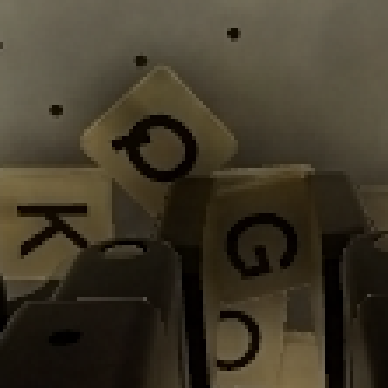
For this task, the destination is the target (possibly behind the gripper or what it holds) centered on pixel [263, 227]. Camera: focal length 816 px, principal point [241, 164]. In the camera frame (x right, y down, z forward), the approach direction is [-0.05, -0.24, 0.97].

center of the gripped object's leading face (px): [261, 232]
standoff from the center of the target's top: 0.0013 m
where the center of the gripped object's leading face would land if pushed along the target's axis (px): [261, 230]
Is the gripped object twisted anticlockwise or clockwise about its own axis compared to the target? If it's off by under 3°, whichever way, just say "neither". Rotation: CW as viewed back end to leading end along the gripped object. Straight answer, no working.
anticlockwise
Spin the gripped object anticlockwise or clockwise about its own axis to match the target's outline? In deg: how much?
clockwise, 12°
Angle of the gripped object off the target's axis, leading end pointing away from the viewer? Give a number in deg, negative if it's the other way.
-1
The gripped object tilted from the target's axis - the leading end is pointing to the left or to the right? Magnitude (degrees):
right, 4°
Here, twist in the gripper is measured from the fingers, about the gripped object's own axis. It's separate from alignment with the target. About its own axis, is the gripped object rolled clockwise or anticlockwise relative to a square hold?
anticlockwise
